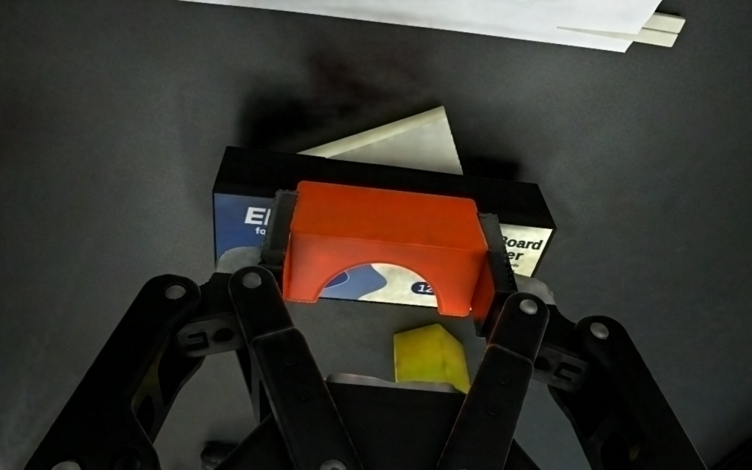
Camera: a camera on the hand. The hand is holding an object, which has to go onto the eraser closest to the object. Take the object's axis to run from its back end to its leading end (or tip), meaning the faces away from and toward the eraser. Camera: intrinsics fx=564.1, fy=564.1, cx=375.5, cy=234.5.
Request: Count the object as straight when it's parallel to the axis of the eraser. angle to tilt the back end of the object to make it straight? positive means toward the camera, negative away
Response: -6°
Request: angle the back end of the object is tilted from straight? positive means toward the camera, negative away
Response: +6°
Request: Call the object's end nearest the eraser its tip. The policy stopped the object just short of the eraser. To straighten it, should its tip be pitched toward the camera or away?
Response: Its tip should be pitched toward the camera.
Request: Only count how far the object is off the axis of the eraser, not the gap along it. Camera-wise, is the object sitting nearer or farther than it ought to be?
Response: nearer
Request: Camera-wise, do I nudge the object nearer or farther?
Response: farther
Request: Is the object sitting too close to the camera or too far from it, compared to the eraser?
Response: Too close
